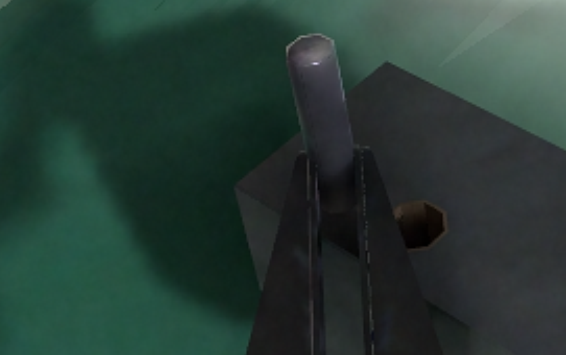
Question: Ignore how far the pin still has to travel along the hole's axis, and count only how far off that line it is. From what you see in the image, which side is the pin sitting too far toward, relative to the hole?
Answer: The left

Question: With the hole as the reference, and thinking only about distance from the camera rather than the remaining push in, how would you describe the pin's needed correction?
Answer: Closer to the camera
